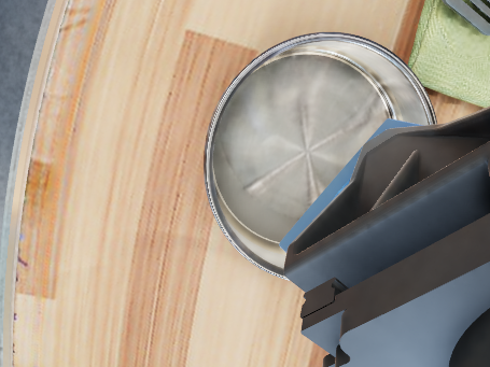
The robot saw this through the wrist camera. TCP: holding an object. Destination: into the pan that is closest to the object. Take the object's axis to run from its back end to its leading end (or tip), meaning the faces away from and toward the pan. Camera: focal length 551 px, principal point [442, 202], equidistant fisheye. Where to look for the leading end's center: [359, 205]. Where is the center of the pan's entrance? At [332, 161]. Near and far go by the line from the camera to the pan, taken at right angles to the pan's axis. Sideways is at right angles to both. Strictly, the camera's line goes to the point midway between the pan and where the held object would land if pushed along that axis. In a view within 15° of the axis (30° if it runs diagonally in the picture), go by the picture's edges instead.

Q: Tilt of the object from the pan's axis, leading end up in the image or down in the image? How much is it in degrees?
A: 1 degree down
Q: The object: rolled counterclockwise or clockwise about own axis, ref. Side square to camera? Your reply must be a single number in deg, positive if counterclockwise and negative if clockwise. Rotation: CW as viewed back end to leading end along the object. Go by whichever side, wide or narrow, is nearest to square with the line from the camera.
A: -15
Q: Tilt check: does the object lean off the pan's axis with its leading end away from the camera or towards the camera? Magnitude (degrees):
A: 1 degree towards
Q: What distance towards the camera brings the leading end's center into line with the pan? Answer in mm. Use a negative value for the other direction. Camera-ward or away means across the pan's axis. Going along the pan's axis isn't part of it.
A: 9.5
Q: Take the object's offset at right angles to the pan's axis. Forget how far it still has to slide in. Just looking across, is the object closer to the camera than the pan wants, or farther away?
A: farther away
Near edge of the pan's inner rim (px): [224, 106]
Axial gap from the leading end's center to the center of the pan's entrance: 17.5 mm
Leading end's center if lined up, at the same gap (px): [350, 169]
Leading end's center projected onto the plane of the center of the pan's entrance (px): [340, 195]
